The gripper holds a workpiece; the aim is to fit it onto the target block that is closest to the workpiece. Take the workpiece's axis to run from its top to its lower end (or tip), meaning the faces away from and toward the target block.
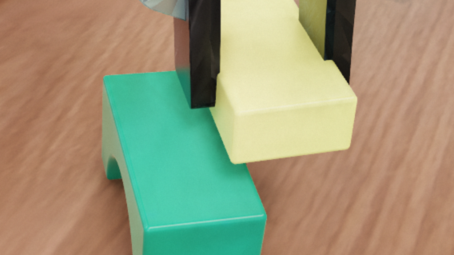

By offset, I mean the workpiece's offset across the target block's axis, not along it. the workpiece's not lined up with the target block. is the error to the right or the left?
to the right
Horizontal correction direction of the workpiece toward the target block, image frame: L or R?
L
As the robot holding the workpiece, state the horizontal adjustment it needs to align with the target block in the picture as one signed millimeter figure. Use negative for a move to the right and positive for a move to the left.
+19 mm
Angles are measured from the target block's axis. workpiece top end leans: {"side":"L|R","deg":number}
{"side":"L","deg":5}
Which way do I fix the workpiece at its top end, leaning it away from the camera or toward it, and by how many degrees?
Toward the camera, 4°
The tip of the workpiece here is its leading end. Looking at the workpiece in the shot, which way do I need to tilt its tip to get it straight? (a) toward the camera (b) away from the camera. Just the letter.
b
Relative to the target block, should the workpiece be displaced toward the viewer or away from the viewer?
Toward the viewer
